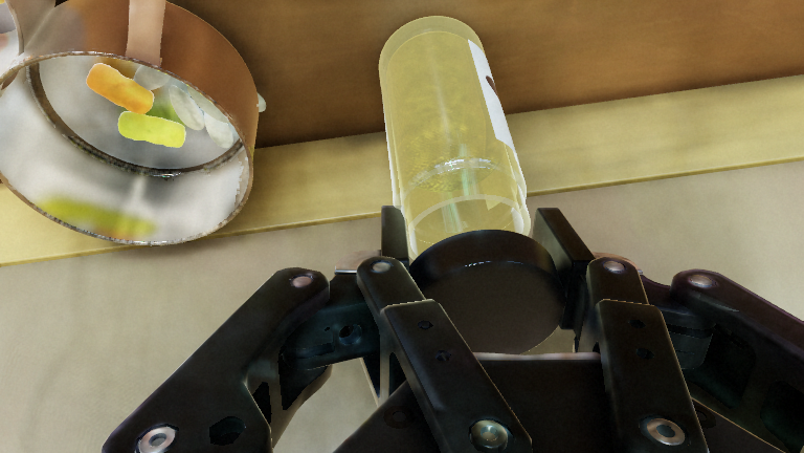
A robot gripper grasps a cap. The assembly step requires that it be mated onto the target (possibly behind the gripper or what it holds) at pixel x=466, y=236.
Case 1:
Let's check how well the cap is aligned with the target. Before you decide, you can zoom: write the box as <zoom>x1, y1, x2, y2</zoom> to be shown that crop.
<zoom>390, 100, 640, 350</zoom>
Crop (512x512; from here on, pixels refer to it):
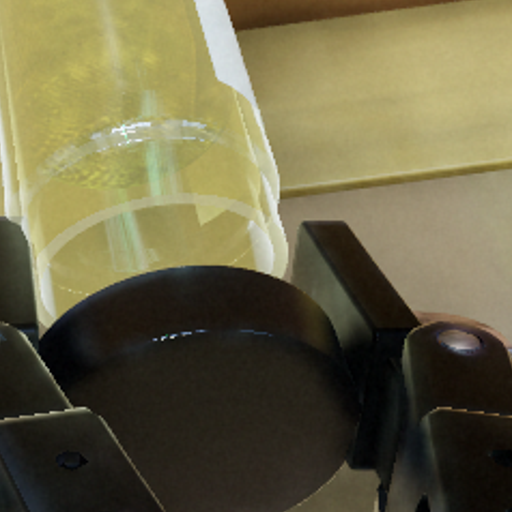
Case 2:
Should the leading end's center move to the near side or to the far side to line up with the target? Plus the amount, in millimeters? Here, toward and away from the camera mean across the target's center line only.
near side, 2.9 mm
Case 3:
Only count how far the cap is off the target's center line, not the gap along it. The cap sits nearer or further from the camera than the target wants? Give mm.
Further, 2.9 mm.
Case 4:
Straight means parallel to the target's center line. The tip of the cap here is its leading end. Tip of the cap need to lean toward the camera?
Yes
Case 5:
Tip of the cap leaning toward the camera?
No
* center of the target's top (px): (156, 279)
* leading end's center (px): (180, 379)
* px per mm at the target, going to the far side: 3.9
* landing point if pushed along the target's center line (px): (161, 289)
